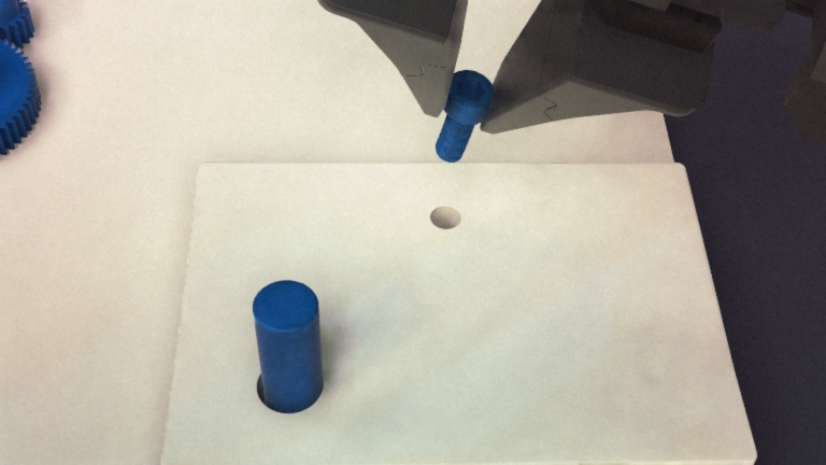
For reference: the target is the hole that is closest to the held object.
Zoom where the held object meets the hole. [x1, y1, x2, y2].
[340, 10, 580, 250]
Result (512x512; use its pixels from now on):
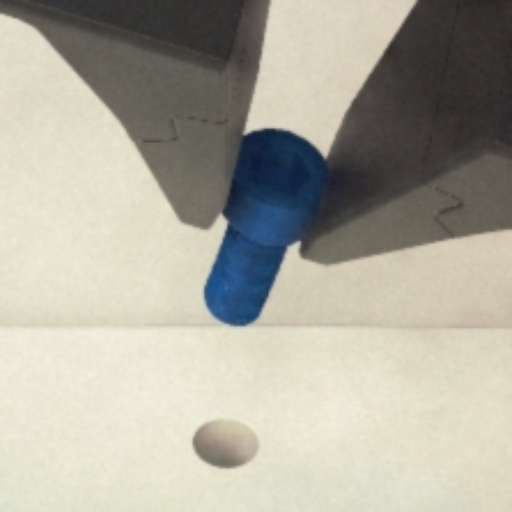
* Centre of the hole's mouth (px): (226, 442)
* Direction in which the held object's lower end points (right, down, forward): [-0.18, 0.52, 0.83]
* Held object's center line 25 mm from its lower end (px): (275, 181)

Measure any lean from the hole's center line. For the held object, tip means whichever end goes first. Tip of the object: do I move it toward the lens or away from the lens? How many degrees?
Toward the lens, 8°
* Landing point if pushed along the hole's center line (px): (219, 449)

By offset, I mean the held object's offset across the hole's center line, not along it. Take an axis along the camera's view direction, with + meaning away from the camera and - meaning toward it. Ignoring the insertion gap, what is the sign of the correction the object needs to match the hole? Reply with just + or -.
+

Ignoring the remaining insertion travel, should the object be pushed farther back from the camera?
Yes.
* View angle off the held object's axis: 38°

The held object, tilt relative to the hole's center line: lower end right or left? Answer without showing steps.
Left

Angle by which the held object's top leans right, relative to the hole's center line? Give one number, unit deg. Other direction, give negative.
9
